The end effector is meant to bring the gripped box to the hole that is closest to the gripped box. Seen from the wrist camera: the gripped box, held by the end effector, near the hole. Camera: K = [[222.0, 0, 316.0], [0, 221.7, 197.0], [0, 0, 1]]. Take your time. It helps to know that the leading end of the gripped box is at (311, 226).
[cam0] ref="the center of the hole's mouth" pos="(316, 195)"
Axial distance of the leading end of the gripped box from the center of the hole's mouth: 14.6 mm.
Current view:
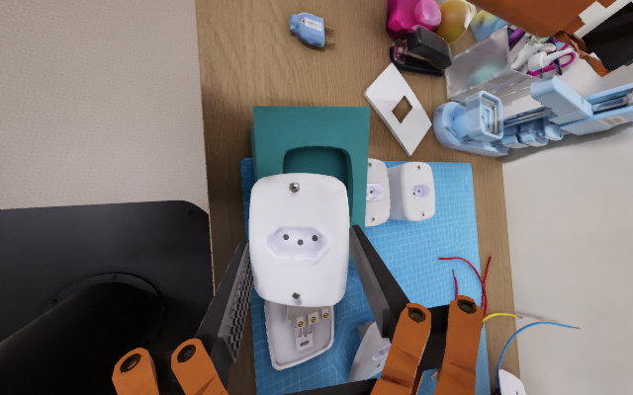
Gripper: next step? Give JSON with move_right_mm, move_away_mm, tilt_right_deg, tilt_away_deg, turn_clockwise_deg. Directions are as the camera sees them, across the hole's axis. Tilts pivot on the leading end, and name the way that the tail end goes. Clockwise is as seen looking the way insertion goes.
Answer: {"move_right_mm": 8.3, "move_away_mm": -21.8, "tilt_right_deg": 12, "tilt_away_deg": 10, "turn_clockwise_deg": 0}
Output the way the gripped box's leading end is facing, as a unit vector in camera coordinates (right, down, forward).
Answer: [0.18, -0.07, 0.98]
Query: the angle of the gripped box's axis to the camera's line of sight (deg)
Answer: 16.4
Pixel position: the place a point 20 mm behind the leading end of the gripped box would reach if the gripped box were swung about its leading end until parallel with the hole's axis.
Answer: (312, 236)
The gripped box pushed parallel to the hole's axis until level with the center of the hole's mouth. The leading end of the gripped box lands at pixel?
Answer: (311, 220)
